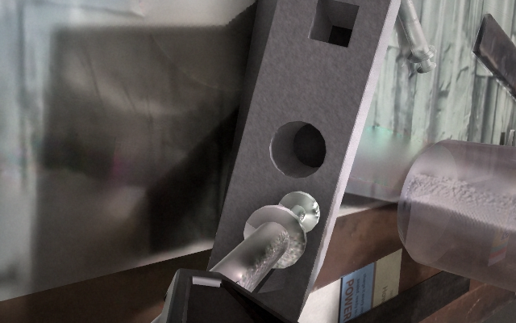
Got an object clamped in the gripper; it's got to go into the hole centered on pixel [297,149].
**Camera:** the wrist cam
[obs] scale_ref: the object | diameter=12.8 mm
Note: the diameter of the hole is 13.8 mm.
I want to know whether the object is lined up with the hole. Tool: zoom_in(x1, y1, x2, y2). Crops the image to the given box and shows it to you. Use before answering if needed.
zoom_in(150, 3, 470, 323)
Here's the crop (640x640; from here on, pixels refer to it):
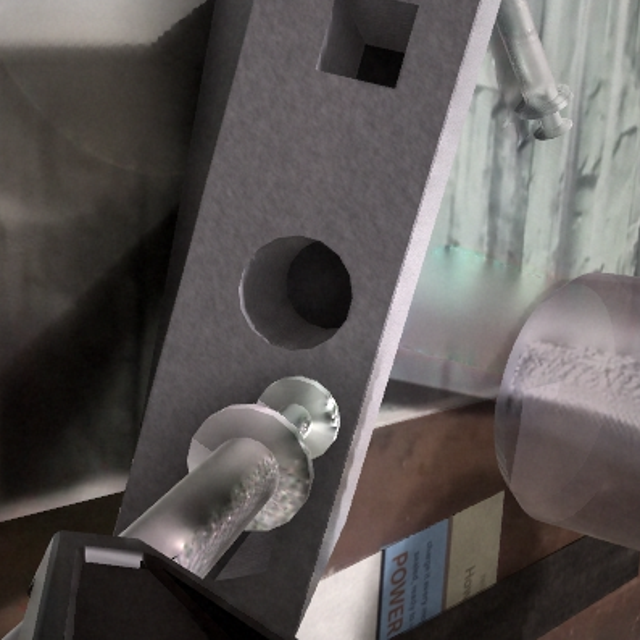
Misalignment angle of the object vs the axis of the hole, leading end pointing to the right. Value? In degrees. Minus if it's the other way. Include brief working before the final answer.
Leading end at (298, 416)
30 mm back along its center line: (205, 512)
If it were straight, that would be at (241, 474)
The difference has a component of 36.5 px to the left
At about 11.0 px/mm, that's 36.5 / 11.0 = 3.3 mm
Its rear end leans asin(3.3 / 30) = 6° that way, so its leading end points to the right
Answer: 6
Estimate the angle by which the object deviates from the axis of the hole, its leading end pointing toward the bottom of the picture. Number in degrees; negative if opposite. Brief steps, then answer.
Leading end at (298, 416)
30 mm back along its center line: (205, 512)
If it were straight, that would be at (241, 474)
The difference has a component of 41.1 px toward the bottom of the picture
At about 11.17 px/mm, that's 41.1 / 11.17 = 3.7 mm
Its rear end leans asin(3.7 / 30) = 7° that way, so its leading end points toward the top of the picture
Answer: -7
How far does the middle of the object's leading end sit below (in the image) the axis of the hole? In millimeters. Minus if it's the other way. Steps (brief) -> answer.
Leading end at (298, 416), hole at (294, 293)
Gap along the axis ≈ 5.1 mm
Pushed straight in, it lands at (305, 409)
Its miss has a component of 116.4 px toward the bottom of the picture
Scale that way ≈ 8.15 px/mm
Offset = 116.4 / 8.15 = 14.3 mm
Answer: 14.3
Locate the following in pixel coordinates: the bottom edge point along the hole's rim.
(294, 350)
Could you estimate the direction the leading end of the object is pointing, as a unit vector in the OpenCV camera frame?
[0.35, -0.19, 0.92]
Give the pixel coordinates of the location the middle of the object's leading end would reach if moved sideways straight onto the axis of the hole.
(287, 295)
